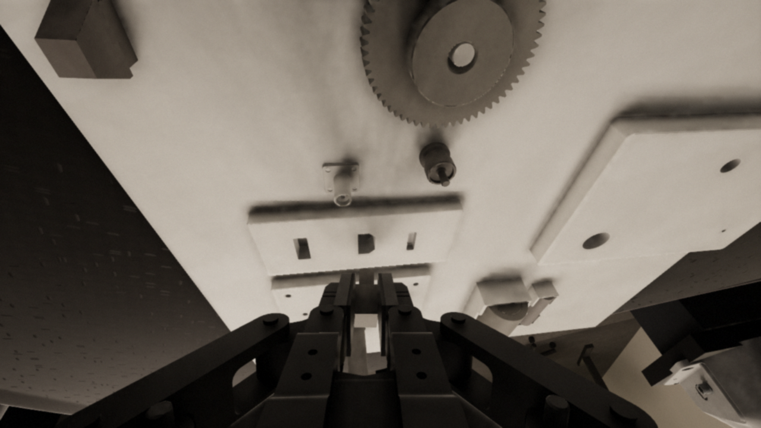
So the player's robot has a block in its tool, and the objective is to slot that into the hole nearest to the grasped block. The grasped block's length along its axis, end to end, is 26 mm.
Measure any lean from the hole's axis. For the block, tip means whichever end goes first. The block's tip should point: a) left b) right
a
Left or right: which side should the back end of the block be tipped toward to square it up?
Right
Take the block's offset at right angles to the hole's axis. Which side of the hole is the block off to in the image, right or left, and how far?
Left, 2.2 mm
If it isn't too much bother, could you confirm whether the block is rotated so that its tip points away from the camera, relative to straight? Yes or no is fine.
No
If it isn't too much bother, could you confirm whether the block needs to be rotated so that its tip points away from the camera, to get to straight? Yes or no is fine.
Yes
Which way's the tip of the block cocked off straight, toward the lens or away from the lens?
Toward
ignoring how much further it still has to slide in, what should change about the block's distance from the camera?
make it closer
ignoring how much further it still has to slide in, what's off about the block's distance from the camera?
it's too far
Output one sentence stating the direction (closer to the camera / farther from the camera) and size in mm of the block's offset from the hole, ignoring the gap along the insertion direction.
The block is 7.3 mm farther from the camera.
